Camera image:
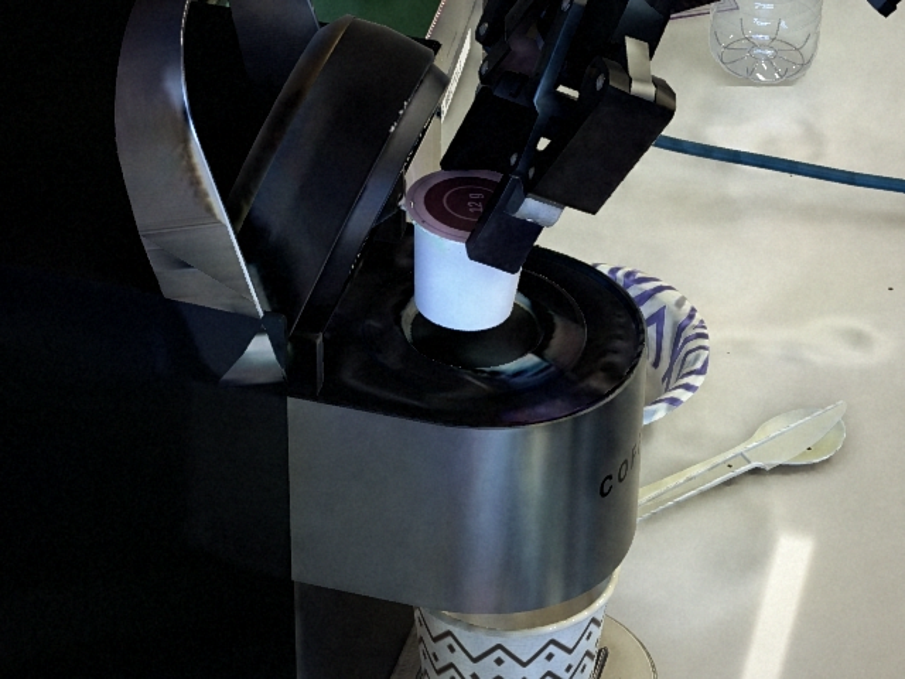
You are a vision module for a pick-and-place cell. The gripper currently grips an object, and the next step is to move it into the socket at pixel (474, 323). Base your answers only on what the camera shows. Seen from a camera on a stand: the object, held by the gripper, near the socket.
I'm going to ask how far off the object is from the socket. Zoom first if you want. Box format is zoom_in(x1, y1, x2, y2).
zoom_in(290, 130, 620, 460)
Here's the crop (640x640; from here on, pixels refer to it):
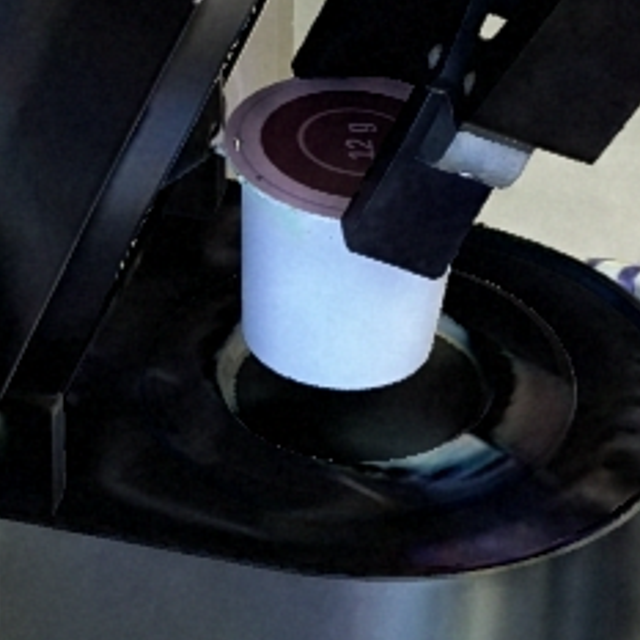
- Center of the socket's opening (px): x=357, y=374
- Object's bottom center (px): x=336, y=336
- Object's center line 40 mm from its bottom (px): x=356, y=163
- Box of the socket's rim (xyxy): [217, 292, 497, 459]
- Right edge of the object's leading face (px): x=432, y=344
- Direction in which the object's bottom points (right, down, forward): [-0.09, 0.81, 0.58]
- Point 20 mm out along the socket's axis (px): x=359, y=290
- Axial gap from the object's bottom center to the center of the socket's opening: 10.2 mm
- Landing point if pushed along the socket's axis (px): x=336, y=378
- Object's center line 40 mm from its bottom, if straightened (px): x=340, y=165
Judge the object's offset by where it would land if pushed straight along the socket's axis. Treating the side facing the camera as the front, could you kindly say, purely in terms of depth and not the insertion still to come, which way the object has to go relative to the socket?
Toward the back
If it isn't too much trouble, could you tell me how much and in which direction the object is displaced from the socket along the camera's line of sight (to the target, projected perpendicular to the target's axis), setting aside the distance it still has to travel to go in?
1.5 mm toward the camera
